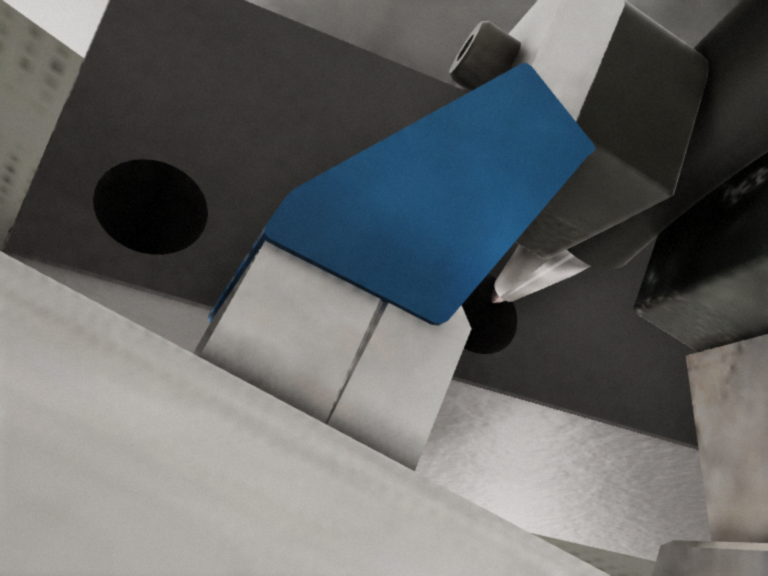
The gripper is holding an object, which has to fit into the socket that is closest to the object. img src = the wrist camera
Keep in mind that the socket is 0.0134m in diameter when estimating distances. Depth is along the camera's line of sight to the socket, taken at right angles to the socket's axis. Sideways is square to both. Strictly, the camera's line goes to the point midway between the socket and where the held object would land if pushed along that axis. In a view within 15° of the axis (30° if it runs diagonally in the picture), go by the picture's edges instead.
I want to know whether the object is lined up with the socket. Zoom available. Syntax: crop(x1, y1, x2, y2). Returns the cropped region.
crop(400, 210, 590, 400)
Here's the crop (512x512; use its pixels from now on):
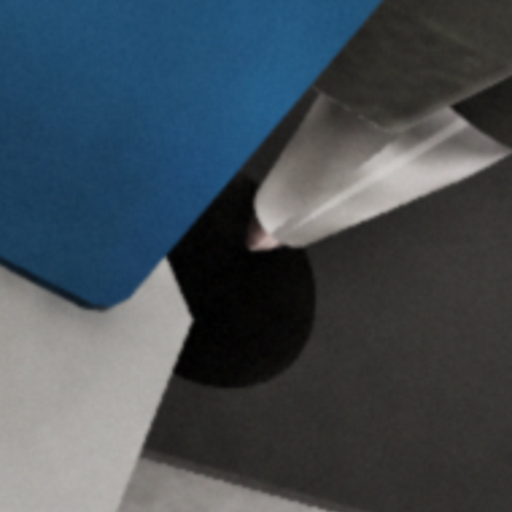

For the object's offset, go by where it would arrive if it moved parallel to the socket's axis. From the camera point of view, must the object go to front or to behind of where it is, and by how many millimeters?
To behind, 3 mm

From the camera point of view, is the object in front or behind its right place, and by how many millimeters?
In front, 3 mm

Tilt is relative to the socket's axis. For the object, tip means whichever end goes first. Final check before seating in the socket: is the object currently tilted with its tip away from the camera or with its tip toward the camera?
It is tilted with its tip 3° toward the camera.

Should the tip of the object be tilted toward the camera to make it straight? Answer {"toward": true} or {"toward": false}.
{"toward": false}

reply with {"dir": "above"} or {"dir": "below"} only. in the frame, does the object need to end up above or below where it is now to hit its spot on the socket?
{"dir": "above"}

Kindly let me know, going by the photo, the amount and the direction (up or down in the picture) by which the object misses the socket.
Down, 1 mm

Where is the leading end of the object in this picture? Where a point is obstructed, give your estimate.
(250, 243)

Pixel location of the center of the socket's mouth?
(202, 265)

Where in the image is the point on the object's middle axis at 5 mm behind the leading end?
(310, 193)

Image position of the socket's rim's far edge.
(276, 203)

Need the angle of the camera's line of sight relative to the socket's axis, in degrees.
40

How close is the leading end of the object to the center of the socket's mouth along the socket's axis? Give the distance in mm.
7 mm

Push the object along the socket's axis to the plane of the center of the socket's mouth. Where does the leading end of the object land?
(177, 305)
